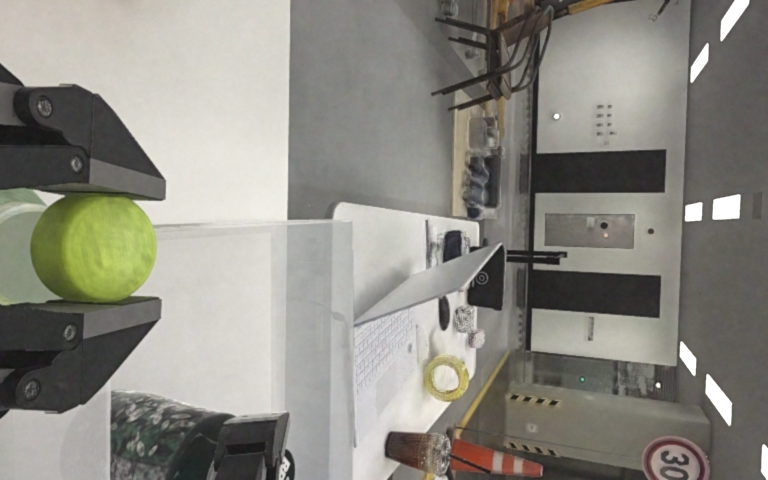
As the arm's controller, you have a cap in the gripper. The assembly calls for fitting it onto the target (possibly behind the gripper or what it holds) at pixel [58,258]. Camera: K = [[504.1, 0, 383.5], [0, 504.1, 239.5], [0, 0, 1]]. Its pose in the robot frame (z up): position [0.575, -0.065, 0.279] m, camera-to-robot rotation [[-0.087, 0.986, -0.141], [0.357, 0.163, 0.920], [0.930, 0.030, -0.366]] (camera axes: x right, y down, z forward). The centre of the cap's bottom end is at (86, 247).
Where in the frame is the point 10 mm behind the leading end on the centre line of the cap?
(111, 247)
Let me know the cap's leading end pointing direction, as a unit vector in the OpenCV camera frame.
[-0.91, 0.00, 0.41]
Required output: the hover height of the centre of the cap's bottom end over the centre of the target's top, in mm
4.0
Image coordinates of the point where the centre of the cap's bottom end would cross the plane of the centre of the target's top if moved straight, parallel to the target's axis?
(76, 246)
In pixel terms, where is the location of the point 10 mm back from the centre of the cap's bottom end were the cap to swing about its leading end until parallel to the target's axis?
(112, 248)
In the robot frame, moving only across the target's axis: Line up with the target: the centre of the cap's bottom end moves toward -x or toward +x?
+x
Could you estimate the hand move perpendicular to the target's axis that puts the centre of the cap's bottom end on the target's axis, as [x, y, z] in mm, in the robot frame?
[4.0, -4.7, 0.0]
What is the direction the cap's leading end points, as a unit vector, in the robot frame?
[0.02, 0.05, -1.00]
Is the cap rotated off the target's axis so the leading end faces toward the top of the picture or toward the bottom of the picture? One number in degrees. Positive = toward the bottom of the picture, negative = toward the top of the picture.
1
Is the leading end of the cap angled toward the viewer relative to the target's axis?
no
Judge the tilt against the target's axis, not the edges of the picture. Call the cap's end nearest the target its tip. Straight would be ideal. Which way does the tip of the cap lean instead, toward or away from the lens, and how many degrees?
Away from the lens, 3°
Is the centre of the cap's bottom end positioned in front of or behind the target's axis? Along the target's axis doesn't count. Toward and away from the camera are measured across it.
behind
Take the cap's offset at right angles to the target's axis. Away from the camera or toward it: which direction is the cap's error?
Away from the camera.
